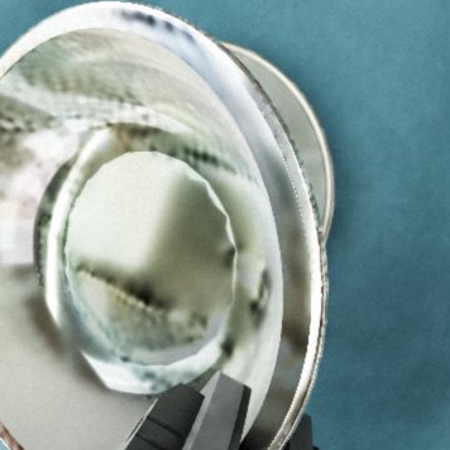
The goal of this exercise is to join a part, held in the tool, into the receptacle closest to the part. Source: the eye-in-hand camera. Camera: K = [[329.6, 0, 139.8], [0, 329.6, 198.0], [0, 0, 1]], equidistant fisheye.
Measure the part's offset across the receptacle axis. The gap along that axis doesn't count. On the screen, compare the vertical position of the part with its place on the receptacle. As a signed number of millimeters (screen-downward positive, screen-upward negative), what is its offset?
+22.7 mm
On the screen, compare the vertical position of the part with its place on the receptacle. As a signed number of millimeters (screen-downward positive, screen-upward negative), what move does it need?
-22.7 mm
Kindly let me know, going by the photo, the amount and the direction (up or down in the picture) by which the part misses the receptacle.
Down, 22.7 mm
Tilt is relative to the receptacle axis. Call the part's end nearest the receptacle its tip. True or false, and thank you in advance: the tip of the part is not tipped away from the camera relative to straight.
True
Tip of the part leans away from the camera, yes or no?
No
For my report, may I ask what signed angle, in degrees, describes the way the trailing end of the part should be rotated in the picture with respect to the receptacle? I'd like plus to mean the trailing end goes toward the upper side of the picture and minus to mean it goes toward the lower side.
-8°
